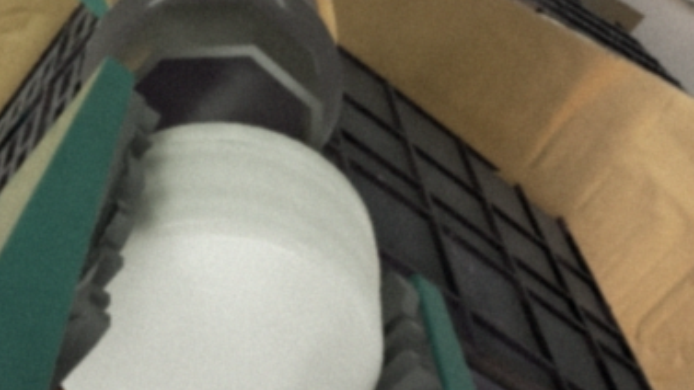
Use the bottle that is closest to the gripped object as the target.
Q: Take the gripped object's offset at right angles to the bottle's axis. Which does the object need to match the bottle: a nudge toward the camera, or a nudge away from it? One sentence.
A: It needs a nudge toward the camera.
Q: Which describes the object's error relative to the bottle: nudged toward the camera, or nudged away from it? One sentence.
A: It's nudged away from the camera.
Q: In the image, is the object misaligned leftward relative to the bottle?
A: No
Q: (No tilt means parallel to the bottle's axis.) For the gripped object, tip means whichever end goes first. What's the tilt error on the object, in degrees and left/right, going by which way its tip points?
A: 4° right
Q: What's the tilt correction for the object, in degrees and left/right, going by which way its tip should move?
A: 4° left
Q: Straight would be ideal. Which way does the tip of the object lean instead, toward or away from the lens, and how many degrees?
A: Toward the lens, 3°
